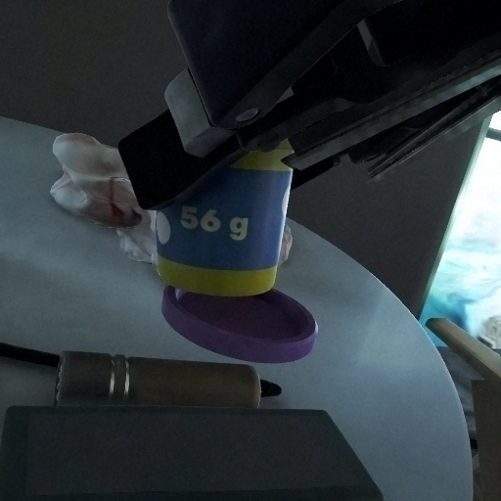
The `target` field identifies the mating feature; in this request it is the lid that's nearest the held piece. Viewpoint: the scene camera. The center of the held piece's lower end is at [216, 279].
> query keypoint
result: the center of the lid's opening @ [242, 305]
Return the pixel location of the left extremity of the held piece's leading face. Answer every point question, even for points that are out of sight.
[157, 273]

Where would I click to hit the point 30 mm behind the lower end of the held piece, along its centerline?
[225, 187]

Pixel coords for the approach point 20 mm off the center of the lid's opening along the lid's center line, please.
[258, 247]

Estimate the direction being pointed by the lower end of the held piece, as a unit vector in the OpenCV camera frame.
[-0.10, 0.98, 0.20]

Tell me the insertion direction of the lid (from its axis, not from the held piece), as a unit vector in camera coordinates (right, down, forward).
[-0.25, 0.93, 0.28]

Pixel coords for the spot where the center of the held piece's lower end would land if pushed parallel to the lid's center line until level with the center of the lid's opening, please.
[213, 293]

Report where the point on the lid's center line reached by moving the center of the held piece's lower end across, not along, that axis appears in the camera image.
[246, 291]

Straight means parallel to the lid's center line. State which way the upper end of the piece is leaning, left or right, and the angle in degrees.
Left, 9 degrees

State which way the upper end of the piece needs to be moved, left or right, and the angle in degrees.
Right, 9 degrees

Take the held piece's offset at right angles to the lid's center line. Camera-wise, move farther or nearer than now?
Nearer

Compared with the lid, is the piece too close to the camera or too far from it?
Too far

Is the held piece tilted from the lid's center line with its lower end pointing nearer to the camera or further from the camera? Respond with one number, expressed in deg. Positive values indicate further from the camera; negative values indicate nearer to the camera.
-5

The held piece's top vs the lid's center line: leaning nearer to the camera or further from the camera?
further
